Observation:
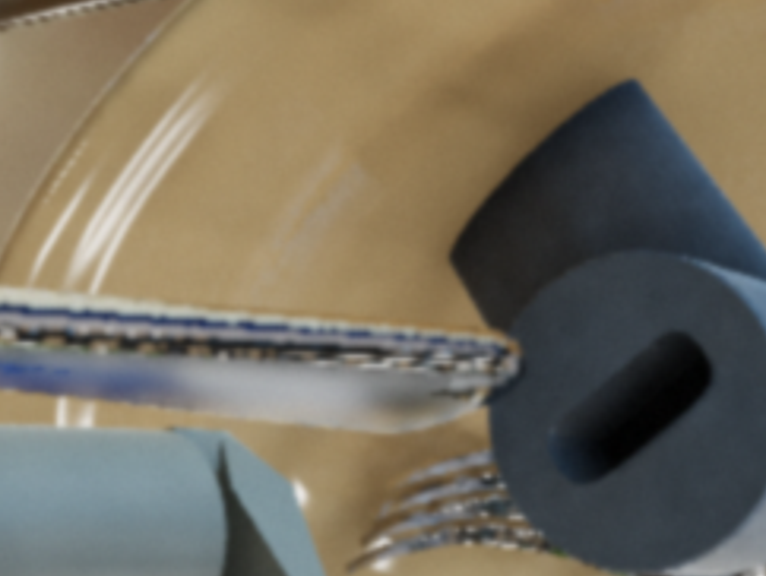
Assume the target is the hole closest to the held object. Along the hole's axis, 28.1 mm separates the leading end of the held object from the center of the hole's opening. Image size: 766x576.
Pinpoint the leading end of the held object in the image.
(490, 388)
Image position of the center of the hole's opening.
(628, 410)
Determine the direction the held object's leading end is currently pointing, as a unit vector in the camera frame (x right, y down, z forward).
[0.82, 0.11, 0.56]
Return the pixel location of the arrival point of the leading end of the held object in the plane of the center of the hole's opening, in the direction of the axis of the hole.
(615, 407)
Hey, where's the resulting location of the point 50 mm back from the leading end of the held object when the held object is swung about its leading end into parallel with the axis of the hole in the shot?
(189, 343)
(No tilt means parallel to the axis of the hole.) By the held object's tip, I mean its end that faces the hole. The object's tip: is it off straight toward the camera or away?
Toward, by 12°.
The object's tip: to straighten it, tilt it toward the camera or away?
Away, by 12°.
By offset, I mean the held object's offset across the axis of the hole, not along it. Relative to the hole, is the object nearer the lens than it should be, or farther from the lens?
Farther
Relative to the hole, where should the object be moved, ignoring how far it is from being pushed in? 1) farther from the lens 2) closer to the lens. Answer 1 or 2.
2
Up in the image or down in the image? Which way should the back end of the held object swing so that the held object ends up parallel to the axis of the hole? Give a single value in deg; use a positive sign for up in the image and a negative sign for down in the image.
+2
